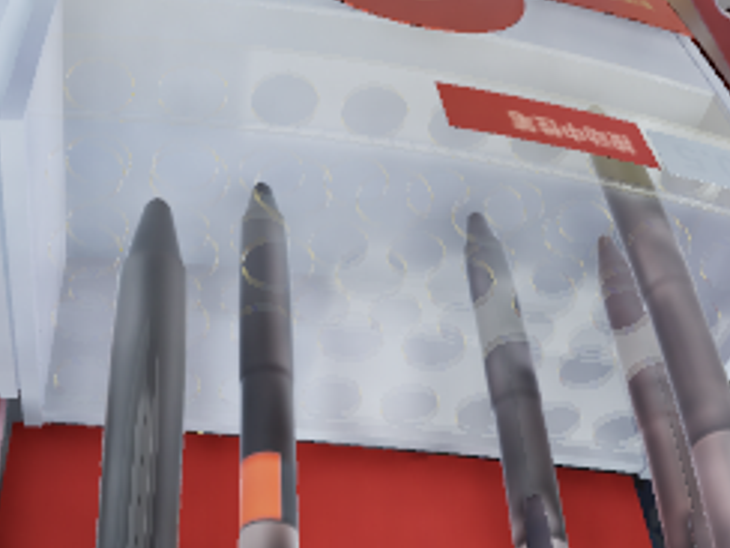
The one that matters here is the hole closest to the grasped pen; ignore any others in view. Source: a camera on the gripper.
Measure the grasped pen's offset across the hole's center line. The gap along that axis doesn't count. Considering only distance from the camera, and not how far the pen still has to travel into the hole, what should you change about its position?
Move it farther from the camera

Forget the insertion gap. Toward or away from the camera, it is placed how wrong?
Too much toward the camera

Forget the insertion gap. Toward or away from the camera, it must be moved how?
Away from the camera

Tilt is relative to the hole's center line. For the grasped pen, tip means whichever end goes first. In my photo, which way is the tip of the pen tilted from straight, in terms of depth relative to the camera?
Toward the camera

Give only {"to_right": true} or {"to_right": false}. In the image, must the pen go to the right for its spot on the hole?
{"to_right": true}

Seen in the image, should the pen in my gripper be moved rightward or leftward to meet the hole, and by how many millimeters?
Rightward, 4.9 mm
